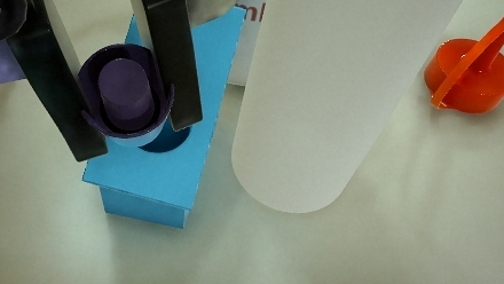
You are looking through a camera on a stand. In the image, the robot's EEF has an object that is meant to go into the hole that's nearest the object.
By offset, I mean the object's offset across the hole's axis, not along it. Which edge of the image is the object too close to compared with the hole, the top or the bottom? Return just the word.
bottom
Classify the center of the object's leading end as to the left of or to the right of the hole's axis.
left
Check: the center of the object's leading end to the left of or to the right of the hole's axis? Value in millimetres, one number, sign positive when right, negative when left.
-6
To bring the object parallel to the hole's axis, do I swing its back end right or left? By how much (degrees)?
right, 0.2°
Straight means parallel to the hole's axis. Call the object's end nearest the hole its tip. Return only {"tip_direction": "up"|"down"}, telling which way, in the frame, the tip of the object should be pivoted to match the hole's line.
{"tip_direction": "up"}
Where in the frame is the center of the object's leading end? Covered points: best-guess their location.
[132, 115]
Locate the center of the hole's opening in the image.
[157, 117]
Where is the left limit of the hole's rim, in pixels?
[121, 116]
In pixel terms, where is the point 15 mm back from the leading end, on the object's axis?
[128, 100]
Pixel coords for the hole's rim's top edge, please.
[158, 82]
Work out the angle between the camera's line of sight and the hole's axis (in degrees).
10.9°
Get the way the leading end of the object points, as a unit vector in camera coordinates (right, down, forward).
[-0.10, 0.14, 0.98]
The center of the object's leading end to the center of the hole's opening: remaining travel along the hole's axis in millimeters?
Unclear when looking along the axis: about 17 to 32 mm. A look from the side would help.
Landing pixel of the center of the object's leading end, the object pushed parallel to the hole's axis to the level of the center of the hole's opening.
[138, 133]
